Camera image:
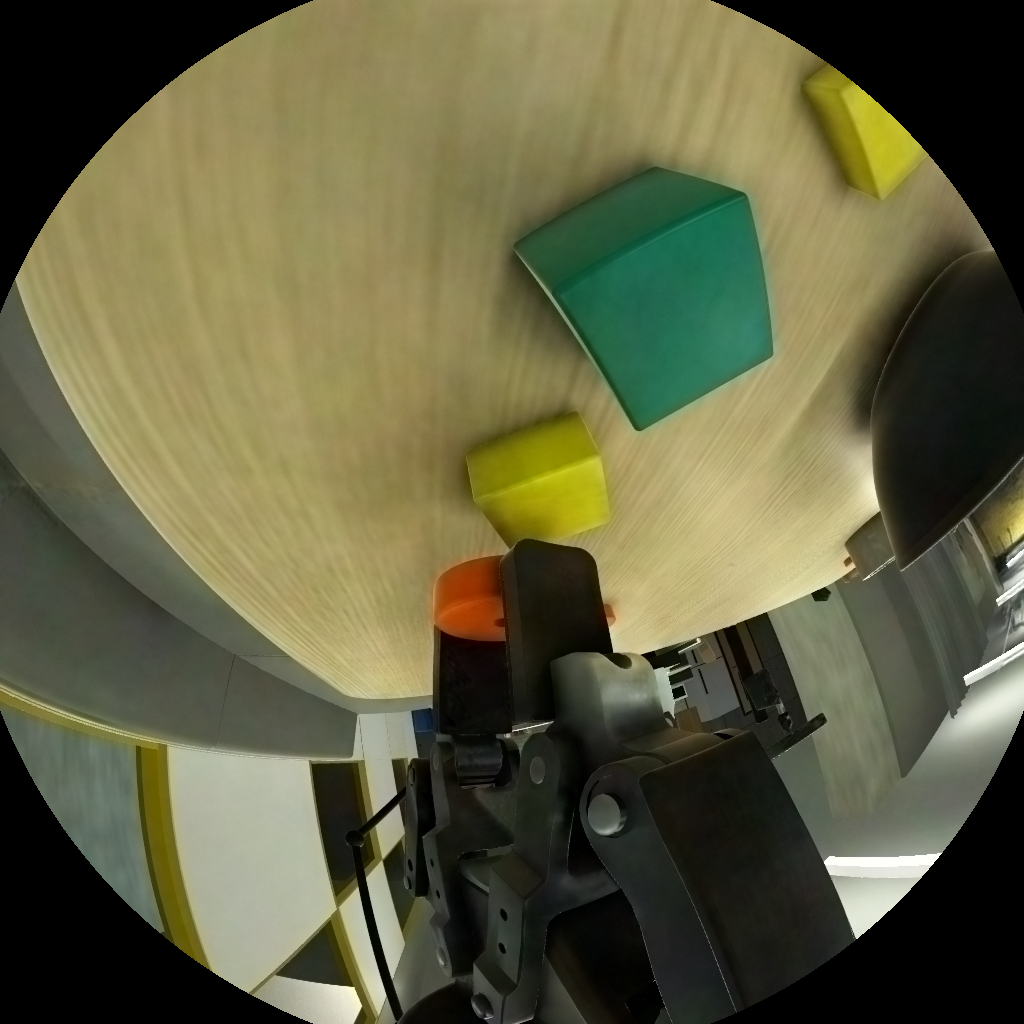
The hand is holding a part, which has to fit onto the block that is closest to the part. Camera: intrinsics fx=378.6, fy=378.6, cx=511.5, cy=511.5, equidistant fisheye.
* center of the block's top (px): [551, 513]
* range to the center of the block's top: 9.7 cm

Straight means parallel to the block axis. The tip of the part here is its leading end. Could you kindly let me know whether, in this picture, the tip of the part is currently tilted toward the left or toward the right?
The tip is tilted toward the right.

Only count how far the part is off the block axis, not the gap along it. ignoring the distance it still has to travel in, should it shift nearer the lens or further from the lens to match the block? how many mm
nearer the lens, 10.4 mm
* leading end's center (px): [504, 586]
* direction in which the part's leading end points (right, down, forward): [-0.07, -0.82, 0.57]
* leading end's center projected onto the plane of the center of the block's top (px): [495, 548]

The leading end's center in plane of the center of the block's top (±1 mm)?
no
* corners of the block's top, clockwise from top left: [472, 501], [601, 455], [612, 522], [513, 557]
